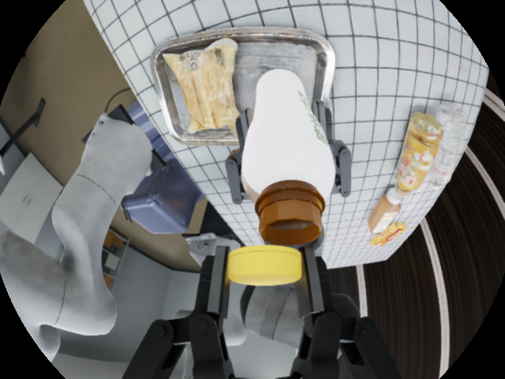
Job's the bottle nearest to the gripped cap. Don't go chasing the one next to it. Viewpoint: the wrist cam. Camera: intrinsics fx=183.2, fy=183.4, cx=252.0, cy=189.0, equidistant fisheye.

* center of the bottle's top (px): (290, 233)
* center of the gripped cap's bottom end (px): (264, 257)
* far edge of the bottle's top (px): (288, 245)
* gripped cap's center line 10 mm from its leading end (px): (264, 274)
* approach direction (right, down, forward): [0.09, -0.77, 0.63]
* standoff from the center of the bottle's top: 0.0098 m
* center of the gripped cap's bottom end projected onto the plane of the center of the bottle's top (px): (265, 240)
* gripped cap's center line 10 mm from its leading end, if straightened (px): (263, 274)
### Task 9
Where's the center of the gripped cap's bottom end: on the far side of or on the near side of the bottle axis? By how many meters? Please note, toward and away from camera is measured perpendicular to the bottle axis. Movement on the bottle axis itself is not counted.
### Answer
0.0099 m to the far side
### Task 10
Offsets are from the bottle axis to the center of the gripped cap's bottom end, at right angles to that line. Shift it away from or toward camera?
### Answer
Toward
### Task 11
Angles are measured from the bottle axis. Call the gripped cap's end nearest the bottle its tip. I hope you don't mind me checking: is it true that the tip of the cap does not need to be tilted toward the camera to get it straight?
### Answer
Yes
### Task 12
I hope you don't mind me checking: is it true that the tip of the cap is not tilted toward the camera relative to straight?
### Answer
No
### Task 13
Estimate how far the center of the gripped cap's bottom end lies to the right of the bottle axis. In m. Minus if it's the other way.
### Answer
-0.0138
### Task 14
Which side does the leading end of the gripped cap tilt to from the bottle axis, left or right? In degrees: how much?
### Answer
3° left
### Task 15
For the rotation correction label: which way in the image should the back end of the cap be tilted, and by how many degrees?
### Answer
Left, 3°
